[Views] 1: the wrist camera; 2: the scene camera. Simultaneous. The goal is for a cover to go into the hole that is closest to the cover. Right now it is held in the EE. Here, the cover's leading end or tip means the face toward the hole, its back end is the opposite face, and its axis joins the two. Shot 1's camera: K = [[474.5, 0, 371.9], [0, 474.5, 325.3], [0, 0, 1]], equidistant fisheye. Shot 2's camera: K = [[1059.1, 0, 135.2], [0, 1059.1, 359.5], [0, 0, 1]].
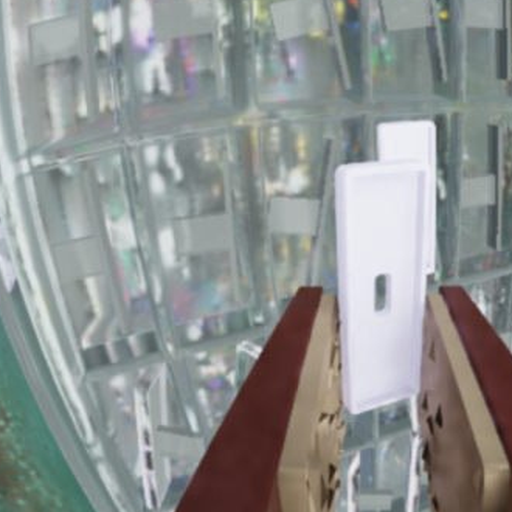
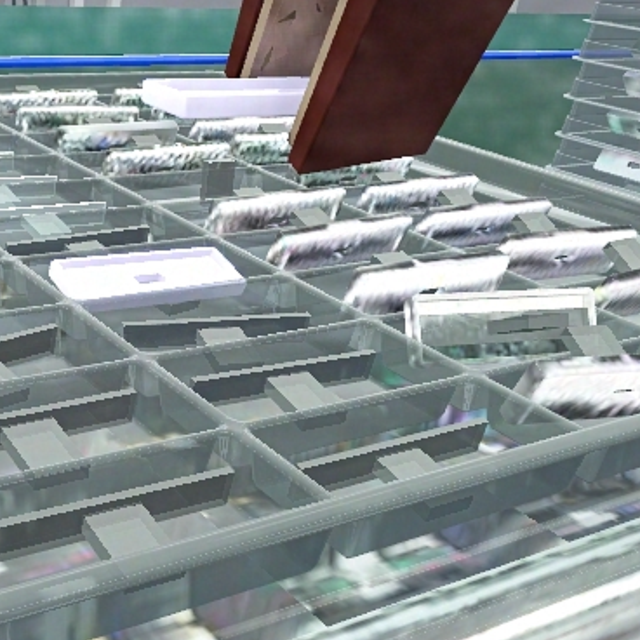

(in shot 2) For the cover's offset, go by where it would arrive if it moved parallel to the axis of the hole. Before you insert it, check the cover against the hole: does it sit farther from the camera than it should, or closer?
Closer

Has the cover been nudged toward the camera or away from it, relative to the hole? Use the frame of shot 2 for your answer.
Toward it

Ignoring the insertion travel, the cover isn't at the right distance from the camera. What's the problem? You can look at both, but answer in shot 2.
It's too close to the camera.

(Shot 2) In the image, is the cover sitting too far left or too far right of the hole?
Right

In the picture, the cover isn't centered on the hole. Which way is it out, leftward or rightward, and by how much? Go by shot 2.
Rightward, 2.9 mm
